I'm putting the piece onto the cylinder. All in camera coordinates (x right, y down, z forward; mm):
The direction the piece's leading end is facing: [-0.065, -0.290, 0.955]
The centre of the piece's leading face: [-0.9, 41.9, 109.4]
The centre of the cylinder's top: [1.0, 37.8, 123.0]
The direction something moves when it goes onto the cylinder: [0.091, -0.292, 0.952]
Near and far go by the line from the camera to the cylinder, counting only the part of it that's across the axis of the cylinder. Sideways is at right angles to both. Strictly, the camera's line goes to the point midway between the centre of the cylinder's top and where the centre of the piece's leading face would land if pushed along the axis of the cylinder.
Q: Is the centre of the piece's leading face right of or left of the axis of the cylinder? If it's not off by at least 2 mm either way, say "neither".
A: neither
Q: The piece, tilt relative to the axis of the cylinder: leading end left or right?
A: left
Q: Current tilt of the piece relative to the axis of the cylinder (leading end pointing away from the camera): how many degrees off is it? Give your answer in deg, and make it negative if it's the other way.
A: +1
